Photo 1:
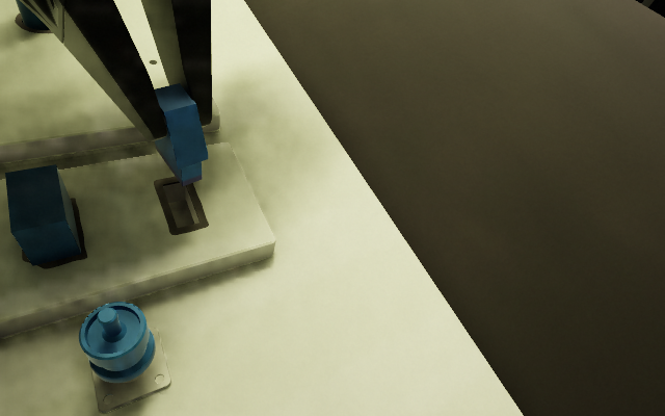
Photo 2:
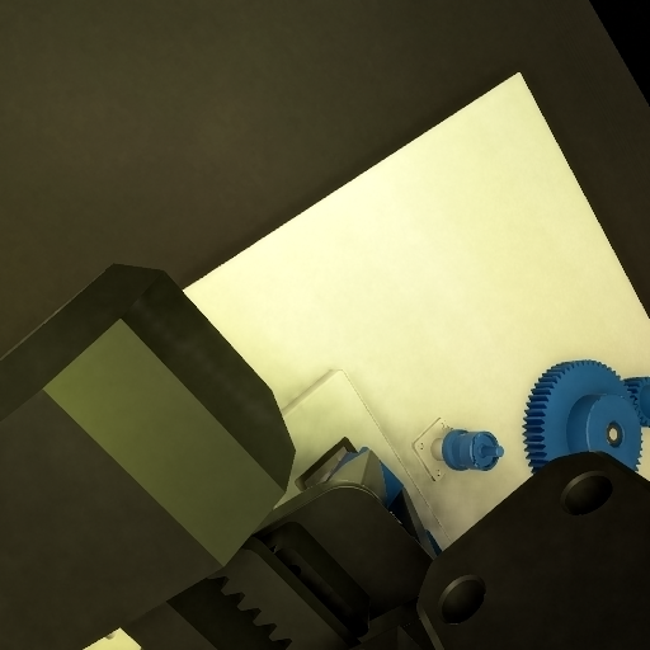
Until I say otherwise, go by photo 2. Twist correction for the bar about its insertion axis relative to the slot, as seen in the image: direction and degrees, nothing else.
clockwise 12°
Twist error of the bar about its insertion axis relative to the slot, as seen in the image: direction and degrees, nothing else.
counterclockwise 12°
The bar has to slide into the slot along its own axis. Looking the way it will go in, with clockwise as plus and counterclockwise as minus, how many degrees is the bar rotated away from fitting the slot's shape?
-12°
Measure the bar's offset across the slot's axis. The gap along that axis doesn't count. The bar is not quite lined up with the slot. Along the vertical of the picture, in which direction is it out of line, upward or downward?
Downward
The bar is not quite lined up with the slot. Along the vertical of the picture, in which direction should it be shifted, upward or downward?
Upward
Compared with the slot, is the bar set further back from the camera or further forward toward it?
Further forward
